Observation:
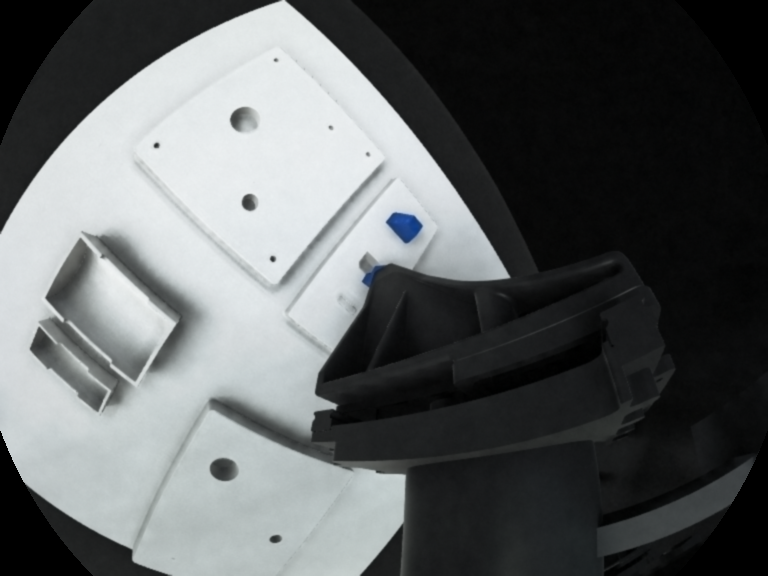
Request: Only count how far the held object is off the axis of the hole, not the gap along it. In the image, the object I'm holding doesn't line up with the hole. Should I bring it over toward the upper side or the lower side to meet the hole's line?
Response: upper
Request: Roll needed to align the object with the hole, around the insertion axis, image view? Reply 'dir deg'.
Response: cw 5
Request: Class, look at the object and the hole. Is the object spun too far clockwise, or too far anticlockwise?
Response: anticlockwise
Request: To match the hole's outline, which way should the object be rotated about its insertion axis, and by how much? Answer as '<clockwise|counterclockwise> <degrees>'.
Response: clockwise 5
